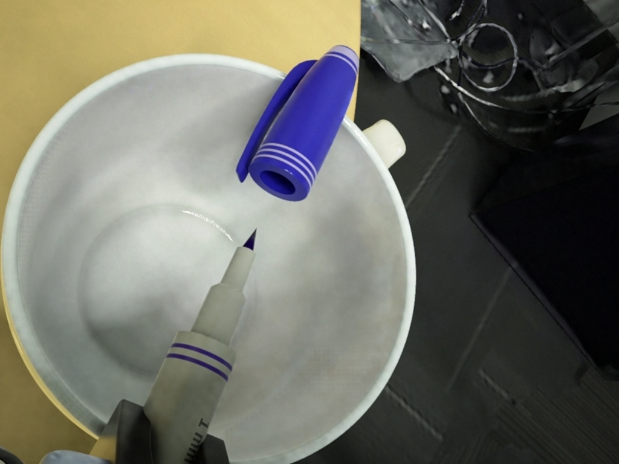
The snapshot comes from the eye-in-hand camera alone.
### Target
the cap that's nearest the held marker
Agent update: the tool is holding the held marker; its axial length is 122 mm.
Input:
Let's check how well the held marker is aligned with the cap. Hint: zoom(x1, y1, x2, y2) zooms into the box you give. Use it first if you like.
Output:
zoom(160, 150, 340, 330)
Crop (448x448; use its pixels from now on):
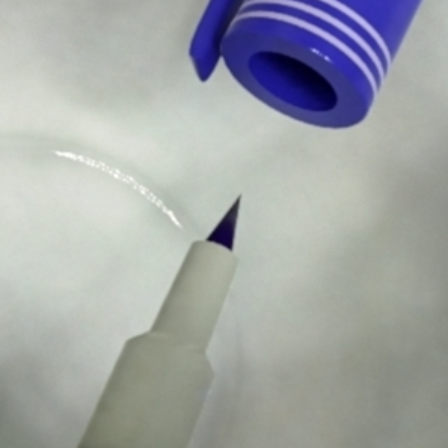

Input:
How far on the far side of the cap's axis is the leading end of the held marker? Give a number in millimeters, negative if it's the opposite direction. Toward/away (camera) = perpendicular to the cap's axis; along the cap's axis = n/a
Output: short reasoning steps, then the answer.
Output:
Leading end at (241, 193), cap at (292, 82)
Gap along the axis ≈ 14.1 mm
Pushed straight in, it lands at (295, 90)
Its miss has a component of 6.1 px further from the camera
Scale that way ≈ 3.9 px/mm
Offset = 6.1 / 3.9 = 1.6 mm
Answer: 1.6

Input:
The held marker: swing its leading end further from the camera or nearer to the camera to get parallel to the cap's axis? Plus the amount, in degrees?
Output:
Nearer, 5 degrees
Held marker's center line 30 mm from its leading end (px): (136, 441)
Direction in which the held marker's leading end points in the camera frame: [0.31, -0.83, 0.47]
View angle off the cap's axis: 64 degrees
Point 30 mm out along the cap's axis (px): (170, 311)
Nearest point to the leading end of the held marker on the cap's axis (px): (237, 185)
